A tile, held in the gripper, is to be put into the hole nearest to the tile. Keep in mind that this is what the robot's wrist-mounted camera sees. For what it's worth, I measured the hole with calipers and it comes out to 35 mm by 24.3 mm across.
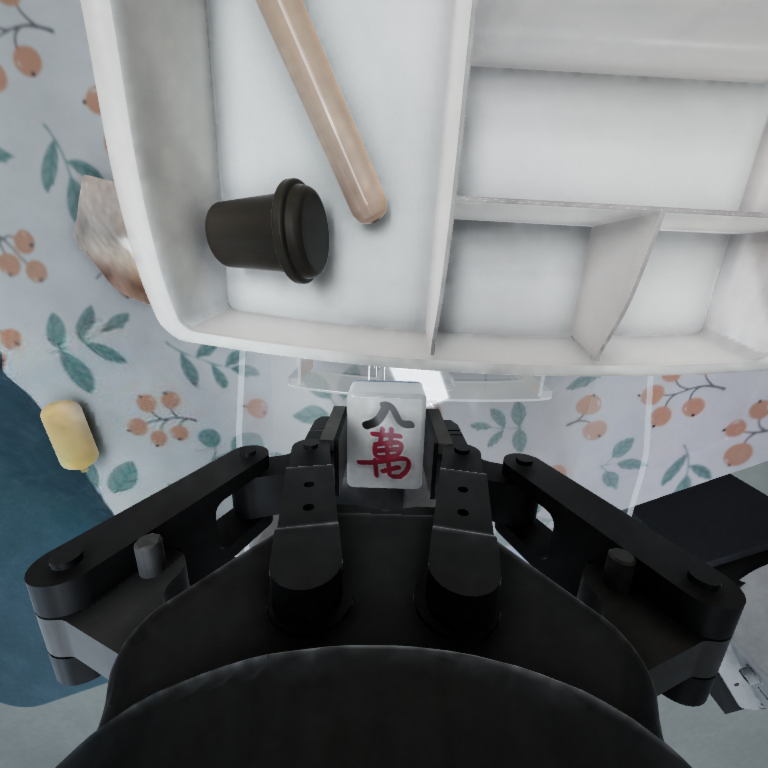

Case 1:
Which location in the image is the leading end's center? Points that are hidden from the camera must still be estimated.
(384, 476)

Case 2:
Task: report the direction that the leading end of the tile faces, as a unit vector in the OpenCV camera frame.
[-0.02, 0.96, 0.27]

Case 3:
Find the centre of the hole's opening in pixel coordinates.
(367, 492)

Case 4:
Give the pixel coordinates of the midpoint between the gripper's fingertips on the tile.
(385, 433)

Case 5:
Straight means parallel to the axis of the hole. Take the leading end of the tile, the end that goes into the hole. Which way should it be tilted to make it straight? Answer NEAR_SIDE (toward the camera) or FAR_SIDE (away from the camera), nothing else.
FAR_SIDE

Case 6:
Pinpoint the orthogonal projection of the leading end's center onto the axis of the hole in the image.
(368, 478)

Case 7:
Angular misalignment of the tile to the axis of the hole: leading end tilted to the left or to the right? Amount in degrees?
Right, 0.6°

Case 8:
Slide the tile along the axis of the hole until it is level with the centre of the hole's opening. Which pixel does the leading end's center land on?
(384, 491)

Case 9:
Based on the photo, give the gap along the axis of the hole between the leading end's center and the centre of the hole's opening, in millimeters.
7.6 mm
